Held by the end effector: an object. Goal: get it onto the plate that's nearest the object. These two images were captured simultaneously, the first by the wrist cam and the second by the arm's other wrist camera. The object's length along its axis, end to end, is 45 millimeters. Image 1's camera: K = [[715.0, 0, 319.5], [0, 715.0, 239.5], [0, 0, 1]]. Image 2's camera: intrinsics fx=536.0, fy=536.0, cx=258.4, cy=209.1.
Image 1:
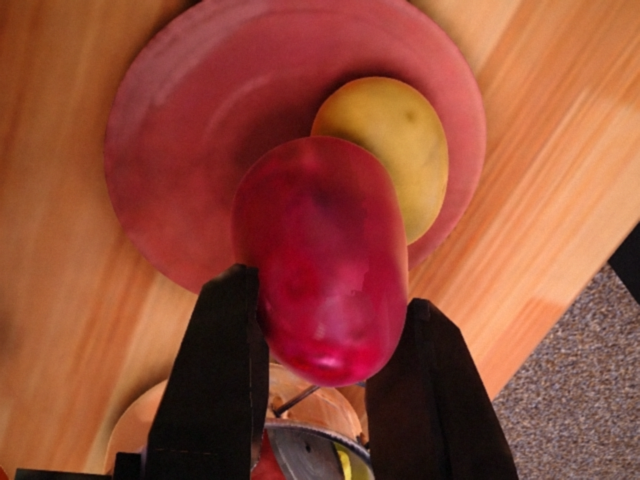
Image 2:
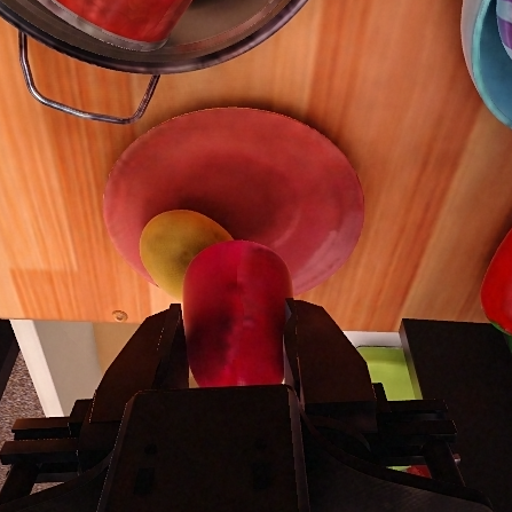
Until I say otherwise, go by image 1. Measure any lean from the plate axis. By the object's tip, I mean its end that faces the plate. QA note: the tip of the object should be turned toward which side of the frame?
Left
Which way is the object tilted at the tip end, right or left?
Right
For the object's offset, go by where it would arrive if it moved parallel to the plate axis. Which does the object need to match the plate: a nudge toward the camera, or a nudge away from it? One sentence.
It needs a nudge away from the camera.
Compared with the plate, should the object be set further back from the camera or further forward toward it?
Further back
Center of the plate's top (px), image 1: (299, 166)
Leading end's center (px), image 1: (310, 213)
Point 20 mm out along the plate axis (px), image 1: (309, 210)
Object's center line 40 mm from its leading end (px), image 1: (332, 344)
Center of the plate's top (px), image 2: (234, 218)
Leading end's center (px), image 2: (240, 282)
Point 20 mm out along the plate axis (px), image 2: (233, 256)
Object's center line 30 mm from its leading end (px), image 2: (240, 355)
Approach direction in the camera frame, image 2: [-0.01, -0.65, 0.76]
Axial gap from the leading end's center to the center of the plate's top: 28.1 mm
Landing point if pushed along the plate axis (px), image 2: (241, 226)
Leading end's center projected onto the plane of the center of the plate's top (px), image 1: (295, 150)
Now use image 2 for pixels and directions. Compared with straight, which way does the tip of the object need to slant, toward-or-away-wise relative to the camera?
Toward the camera
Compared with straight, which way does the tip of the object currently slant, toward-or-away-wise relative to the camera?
Away from the camera
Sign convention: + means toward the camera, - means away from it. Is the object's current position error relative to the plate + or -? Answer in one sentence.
The error is -.
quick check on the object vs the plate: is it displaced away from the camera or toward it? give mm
away from the camera, 4.1 mm
